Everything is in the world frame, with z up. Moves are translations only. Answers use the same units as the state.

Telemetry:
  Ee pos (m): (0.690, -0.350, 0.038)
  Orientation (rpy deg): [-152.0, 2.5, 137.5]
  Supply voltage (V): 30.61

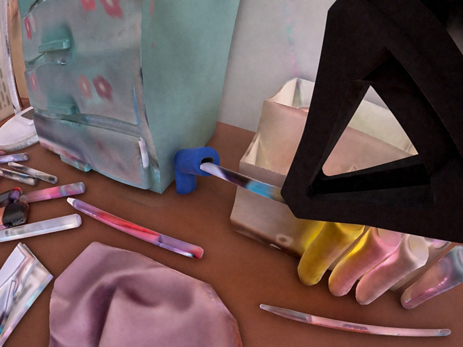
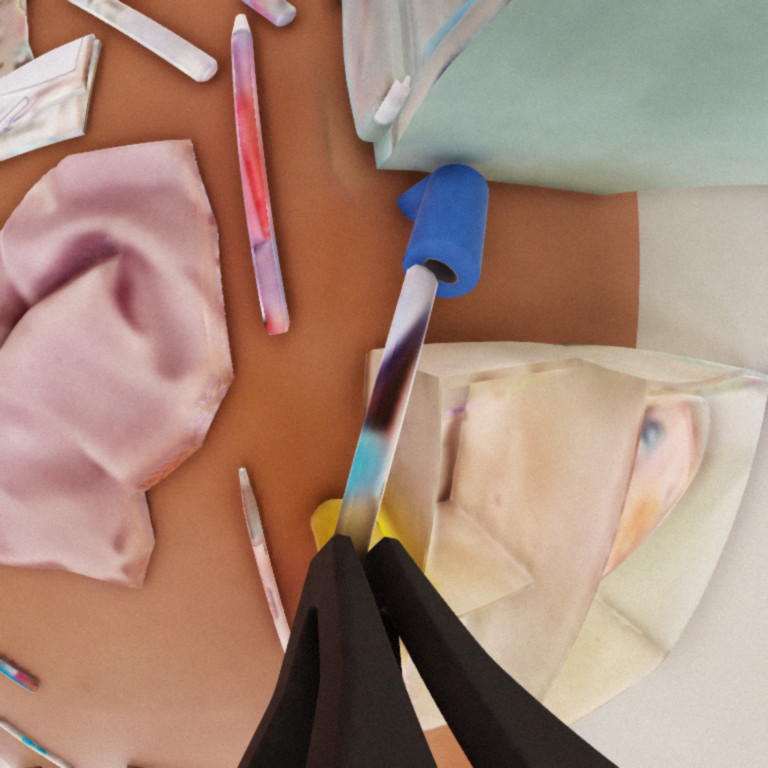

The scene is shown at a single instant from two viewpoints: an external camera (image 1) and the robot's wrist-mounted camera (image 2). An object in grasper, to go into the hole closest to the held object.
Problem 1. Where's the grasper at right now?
(0.690, -0.350, 0.038)
